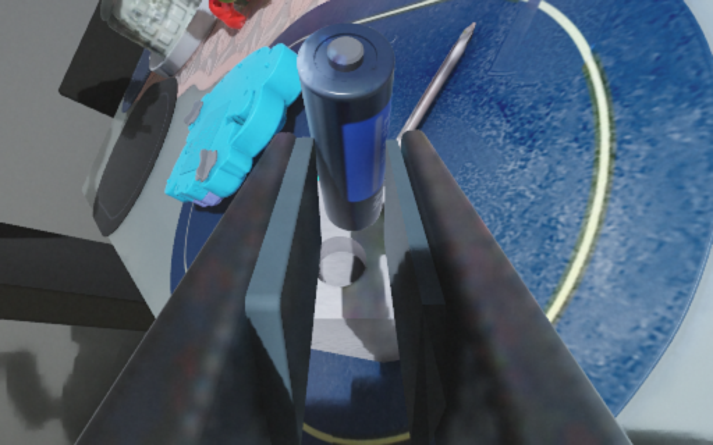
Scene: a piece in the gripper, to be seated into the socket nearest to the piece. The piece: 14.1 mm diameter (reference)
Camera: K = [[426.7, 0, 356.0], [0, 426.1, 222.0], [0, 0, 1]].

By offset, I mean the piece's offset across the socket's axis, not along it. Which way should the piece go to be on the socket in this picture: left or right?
left

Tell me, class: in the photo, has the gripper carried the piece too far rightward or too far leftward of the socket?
It has carried it too far rightward.

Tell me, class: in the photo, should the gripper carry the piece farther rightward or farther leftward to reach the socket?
It should carry it farther leftward.

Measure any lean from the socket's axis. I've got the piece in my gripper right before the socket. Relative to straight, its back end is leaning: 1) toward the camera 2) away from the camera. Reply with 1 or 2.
1

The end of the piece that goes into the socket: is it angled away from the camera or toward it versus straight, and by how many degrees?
Away from the camera, 5°

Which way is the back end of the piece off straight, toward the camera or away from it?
Toward the camera, by 5°.
